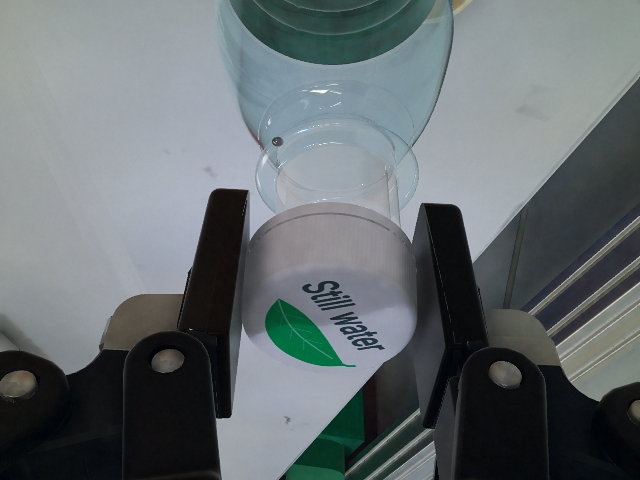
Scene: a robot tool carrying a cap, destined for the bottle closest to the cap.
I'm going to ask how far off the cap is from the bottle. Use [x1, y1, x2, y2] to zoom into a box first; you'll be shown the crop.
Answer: [170, 100, 440, 370]
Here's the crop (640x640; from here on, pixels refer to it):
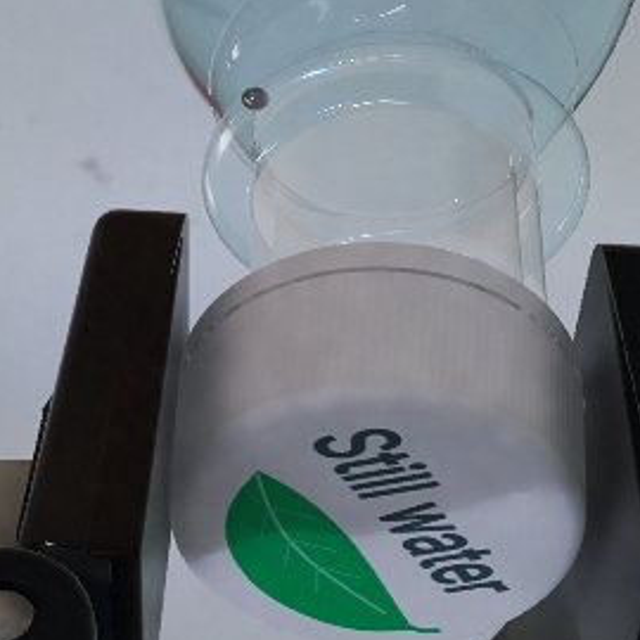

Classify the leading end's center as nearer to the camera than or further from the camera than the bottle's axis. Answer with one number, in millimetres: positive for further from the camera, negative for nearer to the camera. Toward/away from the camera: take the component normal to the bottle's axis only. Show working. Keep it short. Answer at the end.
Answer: Leading end at [380, 387], bottle at [398, 330]
Gap along the axis ≈ 6.5 mm
Pushed straight on, it lands at [379, 324]
Its miss has a component of 7.0 px nearer to the camera
Scale that way ≈ 7.2 px/mm
Offset = 7.0 / 7.2 = 1.0 mm
Answer: -1.0

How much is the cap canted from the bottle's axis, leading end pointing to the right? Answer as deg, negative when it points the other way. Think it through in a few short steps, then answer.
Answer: Leading end at [380, 387]
10 mm back along its center line: [378, 481]
If it were straight, that would be at [381, 491]
The difference has a component of 2.8 px to the left
At about 12.8 px/mm, that's 2.8 / 12.8 = 0.2 mm
Its rear end leans asin(0.2 / 10) = 1° that way, so its leading end points to the right
Answer: 1

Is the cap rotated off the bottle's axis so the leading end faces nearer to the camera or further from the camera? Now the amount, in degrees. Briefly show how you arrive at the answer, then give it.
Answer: If it were straight, the cap would be seen about 55° from end-on
It's seen about 47° from end-on
Its rear end leans 55 - 47 = 8° nearer to the camera, so its leading end points further from the camera
Answer: 8 degrees further
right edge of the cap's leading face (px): [581, 387]
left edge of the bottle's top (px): [247, 333]
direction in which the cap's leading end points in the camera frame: [0.03, -0.71, 0.70]
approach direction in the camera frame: [0.00, -0.80, 0.61]
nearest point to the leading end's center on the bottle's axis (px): [399, 393]
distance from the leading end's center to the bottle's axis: 1.8 mm
